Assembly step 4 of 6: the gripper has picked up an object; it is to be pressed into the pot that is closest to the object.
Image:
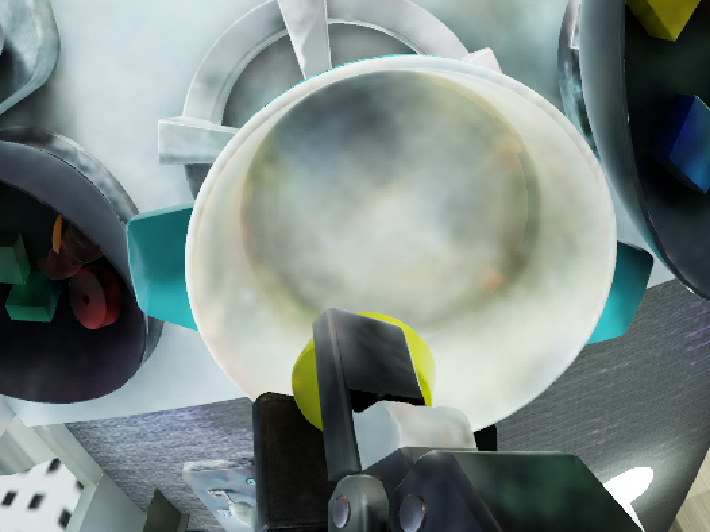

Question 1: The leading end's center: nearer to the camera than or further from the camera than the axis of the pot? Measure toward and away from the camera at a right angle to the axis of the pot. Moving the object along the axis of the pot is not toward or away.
Further
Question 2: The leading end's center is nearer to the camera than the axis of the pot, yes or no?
No
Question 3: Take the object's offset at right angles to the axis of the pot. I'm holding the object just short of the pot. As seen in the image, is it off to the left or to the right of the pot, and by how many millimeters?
To the left, 14 mm
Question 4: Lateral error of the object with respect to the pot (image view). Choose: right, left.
Left
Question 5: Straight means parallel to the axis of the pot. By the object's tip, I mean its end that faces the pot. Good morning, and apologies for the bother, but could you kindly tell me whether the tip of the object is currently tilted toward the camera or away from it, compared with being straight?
Away
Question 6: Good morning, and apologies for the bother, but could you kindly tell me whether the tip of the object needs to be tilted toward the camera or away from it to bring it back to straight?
Toward
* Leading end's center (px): (370, 368)
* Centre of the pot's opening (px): (412, 299)
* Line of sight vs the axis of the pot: 32°
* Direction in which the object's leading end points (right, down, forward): [0.23, -0.36, 0.90]
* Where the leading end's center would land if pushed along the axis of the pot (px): (369, 355)
